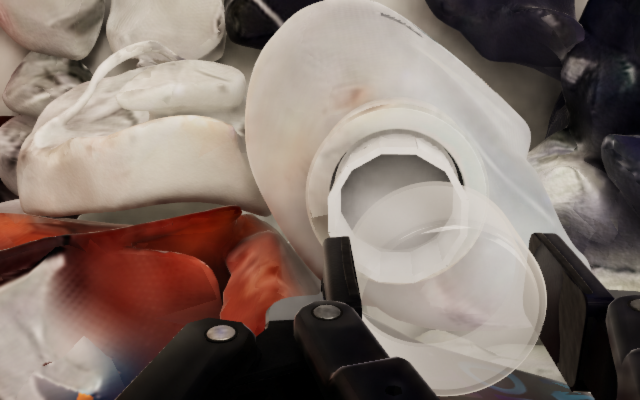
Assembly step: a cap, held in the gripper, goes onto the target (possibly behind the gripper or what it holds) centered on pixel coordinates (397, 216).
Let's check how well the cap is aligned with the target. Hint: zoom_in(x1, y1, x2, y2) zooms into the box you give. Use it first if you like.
zoom_in(290, 60, 630, 400)
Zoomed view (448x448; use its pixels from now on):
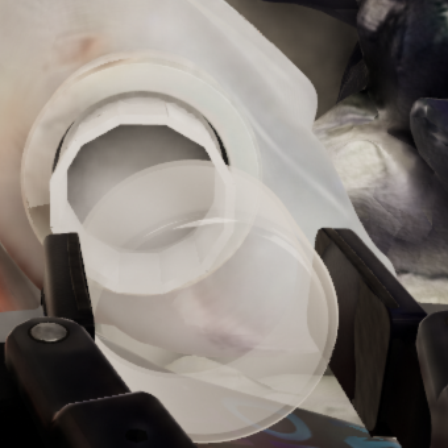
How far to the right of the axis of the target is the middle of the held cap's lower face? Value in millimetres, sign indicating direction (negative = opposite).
7
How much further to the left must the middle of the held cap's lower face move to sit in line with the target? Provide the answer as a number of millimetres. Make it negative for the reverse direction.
7
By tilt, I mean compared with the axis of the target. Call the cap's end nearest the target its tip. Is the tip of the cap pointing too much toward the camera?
Yes
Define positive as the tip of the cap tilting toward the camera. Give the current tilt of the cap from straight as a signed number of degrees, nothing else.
6
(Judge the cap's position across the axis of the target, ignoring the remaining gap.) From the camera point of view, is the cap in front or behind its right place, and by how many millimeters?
Behind, 10 mm
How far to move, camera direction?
10 mm toward the camera.
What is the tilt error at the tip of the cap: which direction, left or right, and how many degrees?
Left, 6°
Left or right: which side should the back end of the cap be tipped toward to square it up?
Left
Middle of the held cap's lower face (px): (185,273)
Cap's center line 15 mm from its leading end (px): (200,306)
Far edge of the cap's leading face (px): (196,376)
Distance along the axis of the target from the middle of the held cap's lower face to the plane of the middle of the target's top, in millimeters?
Hard to tell from nearly end-on: roughly 7 to 27 mm. A side view would settle it.
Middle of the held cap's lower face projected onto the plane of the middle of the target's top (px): (181,249)
